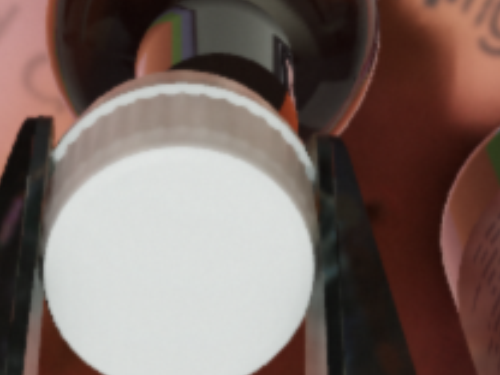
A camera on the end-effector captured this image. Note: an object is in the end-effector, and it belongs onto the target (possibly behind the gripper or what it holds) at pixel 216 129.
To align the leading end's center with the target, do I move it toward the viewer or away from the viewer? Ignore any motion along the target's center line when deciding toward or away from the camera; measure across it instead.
Toward
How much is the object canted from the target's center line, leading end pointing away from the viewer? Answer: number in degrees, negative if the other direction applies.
-1
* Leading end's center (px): (180, 188)
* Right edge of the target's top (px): (298, 128)
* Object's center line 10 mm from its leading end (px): (179, 242)
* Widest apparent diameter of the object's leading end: 257 px
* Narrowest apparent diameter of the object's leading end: 236 px
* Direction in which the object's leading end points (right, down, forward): [-0.06, -0.23, 0.97]
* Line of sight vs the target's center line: 22°
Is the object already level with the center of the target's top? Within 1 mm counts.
No
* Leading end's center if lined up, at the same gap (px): (218, 170)
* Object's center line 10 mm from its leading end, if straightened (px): (179, 240)
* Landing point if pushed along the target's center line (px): (181, 146)
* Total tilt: 1°
